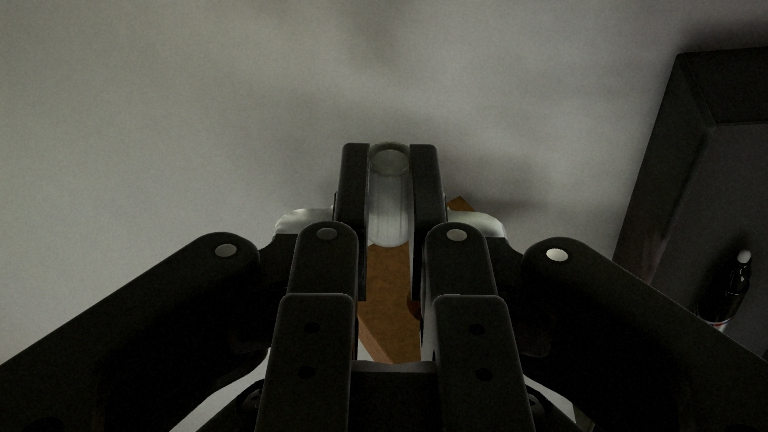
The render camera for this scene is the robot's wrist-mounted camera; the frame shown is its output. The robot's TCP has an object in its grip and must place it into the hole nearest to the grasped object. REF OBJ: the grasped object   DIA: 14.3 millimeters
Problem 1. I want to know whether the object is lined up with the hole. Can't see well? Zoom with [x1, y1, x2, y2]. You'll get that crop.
[190, 80, 530, 420]
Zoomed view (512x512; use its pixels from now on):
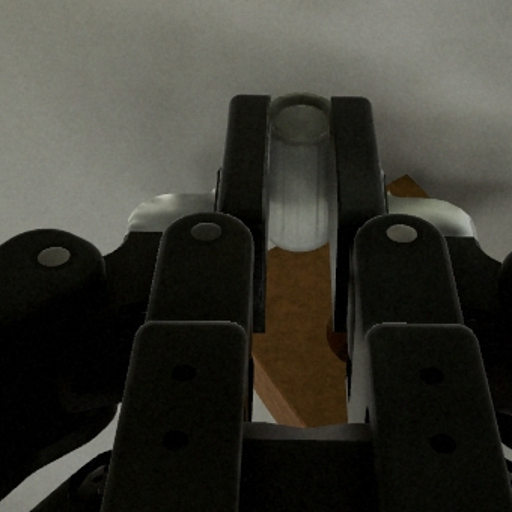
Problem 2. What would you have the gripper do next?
Swing the object's back end 7° to the left, pivoting on its leading end. Move the object 11 mm to the right and 3 mm away from the viewer. Then guide it straight in.
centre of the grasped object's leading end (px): (299, 223)
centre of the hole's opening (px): (369, 330)
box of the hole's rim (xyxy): [326, 295, 412, 368]
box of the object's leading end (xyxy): [261, 194, 336, 252]
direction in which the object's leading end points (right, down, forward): [-0.01, 0.65, 0.76]
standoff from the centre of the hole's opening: 46 mm
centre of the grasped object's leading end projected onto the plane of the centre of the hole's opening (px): (320, 349)
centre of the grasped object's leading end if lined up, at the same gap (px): (357, 201)
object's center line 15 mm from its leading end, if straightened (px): (290, 170)
